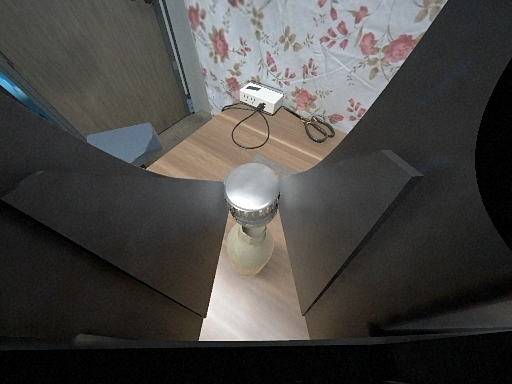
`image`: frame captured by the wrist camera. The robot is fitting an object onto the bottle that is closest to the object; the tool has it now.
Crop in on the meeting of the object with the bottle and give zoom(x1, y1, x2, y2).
zoom(210, 150, 320, 260)
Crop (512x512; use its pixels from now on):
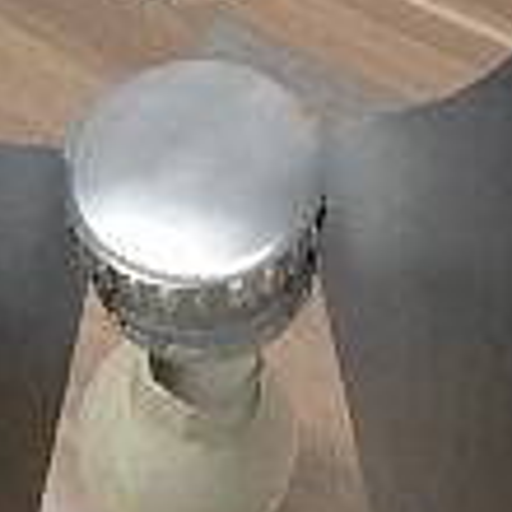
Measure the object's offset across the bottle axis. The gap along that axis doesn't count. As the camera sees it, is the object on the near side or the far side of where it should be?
the near side
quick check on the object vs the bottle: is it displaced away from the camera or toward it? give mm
toward the camera, 6 mm
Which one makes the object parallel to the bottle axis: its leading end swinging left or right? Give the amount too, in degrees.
6 degrees left
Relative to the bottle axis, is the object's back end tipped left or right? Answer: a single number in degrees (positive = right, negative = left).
-6
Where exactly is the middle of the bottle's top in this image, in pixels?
[201, 350]
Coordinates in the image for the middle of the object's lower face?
[205, 261]
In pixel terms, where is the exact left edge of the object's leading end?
[100, 251]
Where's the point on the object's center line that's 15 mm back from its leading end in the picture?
[199, 214]
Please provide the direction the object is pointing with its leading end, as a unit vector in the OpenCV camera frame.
[0.05, 0.50, 0.87]
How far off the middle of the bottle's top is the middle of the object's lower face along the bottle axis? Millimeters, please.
Unclear from this far: probably 43 to 61 mm. A closer look would help.
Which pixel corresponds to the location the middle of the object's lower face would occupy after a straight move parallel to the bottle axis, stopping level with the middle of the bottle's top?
[190, 377]
